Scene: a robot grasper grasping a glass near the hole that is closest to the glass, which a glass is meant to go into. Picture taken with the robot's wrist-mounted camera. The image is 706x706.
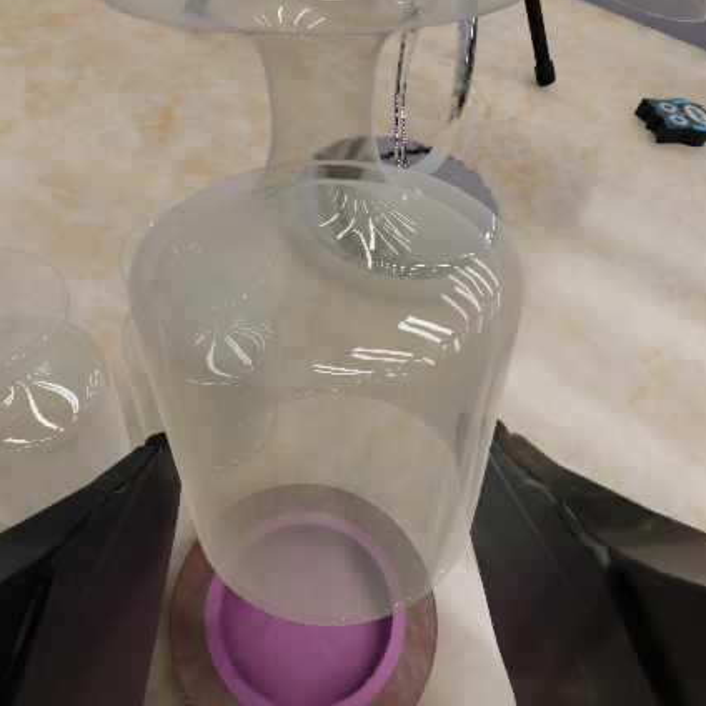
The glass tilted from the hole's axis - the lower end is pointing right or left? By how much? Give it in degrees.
Right, 9°
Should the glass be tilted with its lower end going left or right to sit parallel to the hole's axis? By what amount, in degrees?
Left, 9°
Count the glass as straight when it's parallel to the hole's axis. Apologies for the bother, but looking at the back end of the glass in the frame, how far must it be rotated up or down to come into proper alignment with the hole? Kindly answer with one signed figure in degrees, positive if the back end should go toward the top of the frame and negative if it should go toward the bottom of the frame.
-11°
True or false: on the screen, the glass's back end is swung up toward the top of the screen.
True
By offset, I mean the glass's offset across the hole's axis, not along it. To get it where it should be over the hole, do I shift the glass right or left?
right
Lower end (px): (334, 488)
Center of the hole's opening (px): (307, 608)
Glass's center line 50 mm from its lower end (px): (329, 333)
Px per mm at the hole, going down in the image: 2.7
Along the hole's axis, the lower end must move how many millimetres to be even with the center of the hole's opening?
Unclear from nearly end-on: about 105 to 132 mm. A side view would settle it.
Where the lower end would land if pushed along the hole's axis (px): (295, 608)
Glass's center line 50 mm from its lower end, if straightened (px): (371, 374)
